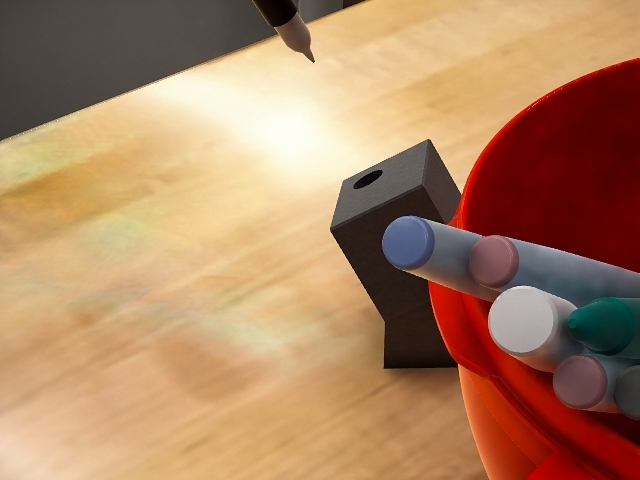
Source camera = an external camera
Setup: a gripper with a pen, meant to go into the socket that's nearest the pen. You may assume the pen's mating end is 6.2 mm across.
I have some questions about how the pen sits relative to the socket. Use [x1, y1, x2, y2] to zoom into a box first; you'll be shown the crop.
[170, 0, 470, 300]
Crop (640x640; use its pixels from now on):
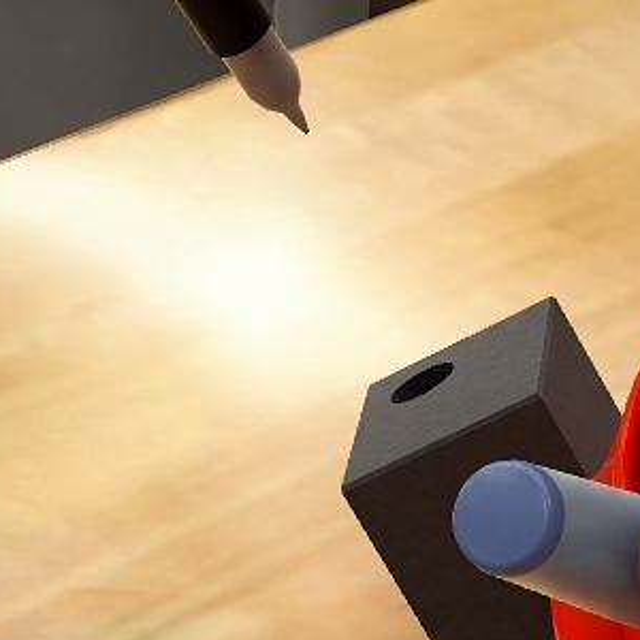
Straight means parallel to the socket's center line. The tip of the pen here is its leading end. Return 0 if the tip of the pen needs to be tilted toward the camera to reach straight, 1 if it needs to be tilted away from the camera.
0
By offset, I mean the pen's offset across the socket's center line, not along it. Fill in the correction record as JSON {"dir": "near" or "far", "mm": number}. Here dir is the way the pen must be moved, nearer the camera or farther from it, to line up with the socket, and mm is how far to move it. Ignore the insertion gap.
{"dir": "far", "mm": 5}
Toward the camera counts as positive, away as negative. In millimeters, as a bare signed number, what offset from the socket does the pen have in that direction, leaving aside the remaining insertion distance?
5
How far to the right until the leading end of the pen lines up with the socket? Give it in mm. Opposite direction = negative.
-3
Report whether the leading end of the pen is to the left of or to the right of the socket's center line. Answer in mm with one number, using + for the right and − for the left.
3
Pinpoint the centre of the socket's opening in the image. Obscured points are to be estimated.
(422,382)
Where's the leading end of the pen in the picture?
(307,132)
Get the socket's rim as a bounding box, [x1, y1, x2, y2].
[390, 362, 454, 403]
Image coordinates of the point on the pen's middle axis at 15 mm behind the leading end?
(239,31)
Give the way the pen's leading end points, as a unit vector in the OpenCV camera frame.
[0.46, 0.62, 0.64]
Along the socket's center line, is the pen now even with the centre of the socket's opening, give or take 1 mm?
no
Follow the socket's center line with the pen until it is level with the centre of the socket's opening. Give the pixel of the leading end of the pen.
(451,379)
